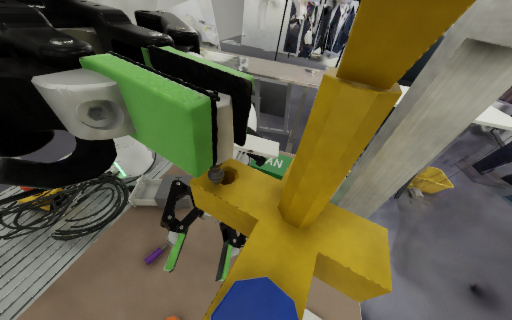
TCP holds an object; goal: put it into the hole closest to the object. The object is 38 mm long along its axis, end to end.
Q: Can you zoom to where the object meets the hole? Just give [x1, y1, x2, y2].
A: [170, 120, 270, 220]
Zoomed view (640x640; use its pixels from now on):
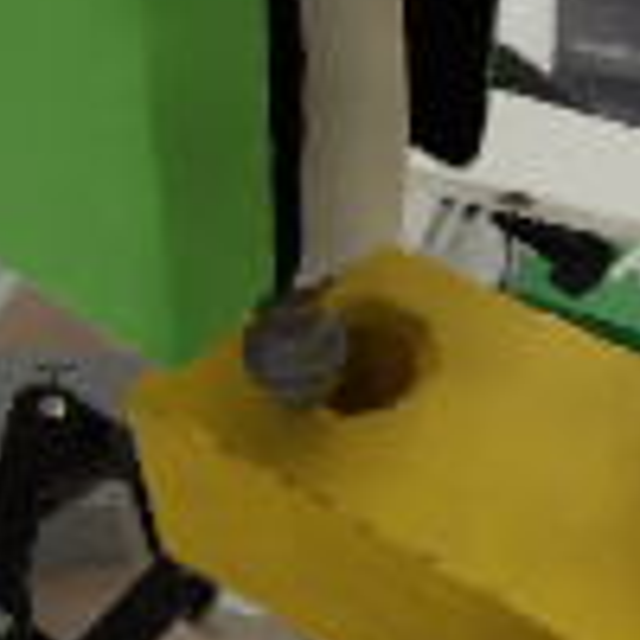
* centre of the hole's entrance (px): (357, 354)
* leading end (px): (301, 395)
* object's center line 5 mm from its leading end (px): (294, 345)
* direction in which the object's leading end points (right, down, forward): [-0.05, 0.76, 0.65]
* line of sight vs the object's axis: 43 deg
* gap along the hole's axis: 1.4 mm
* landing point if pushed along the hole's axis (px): (302, 408)
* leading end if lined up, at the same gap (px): (357, 342)
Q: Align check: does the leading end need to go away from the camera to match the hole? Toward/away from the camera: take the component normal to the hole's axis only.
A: yes
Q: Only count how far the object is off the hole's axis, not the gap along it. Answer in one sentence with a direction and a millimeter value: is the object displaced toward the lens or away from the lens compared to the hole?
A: It is displaced 4.8 mm toward the lens.
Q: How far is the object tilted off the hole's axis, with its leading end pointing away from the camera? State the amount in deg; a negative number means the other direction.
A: -3
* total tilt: 4 deg
